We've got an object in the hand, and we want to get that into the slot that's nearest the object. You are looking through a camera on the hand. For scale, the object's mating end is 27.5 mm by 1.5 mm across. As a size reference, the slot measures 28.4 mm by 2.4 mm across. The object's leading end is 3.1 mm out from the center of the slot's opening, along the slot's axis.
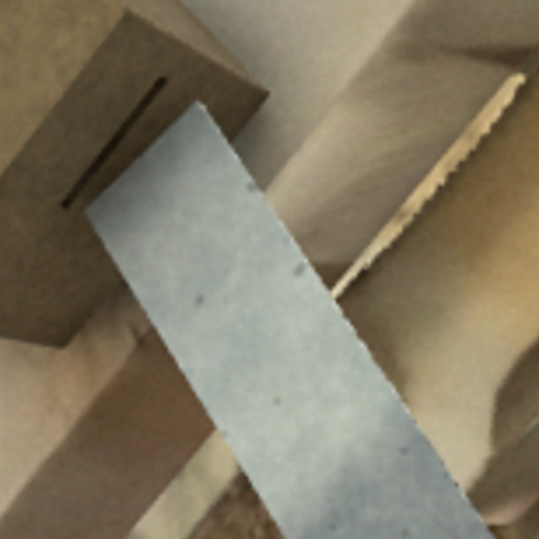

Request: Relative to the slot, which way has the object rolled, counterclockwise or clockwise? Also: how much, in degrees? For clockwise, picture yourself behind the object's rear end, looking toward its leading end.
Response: Clockwise, 3 degrees
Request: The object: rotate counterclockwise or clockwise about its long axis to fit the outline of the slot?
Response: Counterclockwise
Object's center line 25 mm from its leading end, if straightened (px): (239, 261)
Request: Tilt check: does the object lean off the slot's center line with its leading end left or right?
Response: Right
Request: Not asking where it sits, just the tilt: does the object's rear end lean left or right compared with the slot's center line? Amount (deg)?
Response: Left, 9 degrees
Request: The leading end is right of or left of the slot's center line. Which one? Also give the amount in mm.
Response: Right, 2.0 mm
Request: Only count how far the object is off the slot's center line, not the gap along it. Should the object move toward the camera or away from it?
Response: toward
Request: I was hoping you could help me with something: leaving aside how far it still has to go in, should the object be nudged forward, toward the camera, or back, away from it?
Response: forward
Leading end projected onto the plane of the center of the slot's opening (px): (130, 146)
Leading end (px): (142, 158)
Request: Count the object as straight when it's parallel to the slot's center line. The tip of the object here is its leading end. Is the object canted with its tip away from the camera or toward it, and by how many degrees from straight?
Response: Tip away from the camera, 11°
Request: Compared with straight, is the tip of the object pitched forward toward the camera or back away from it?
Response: The tip is pitched back away from the camera.
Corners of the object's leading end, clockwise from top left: (83, 211), (197, 100), (202, 105), (89, 214)
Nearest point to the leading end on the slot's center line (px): (124, 157)
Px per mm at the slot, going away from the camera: 3.8
